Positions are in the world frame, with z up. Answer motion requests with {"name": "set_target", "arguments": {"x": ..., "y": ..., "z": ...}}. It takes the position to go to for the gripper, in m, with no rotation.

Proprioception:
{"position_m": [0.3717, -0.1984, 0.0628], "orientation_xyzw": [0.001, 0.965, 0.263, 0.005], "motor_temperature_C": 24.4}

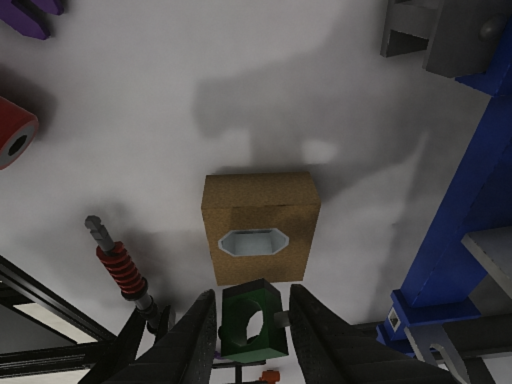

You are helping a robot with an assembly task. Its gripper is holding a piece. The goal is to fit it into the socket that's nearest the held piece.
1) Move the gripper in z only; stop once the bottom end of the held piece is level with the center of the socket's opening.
{"name": "set_target", "arguments": {"x": 0.3717, "y": -0.1984, "z": 0.0345}}
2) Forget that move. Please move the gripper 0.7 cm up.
{"name": "set_target", "arguments": {"x": 0.3717, "y": -0.1984, "z": 0.0698}}
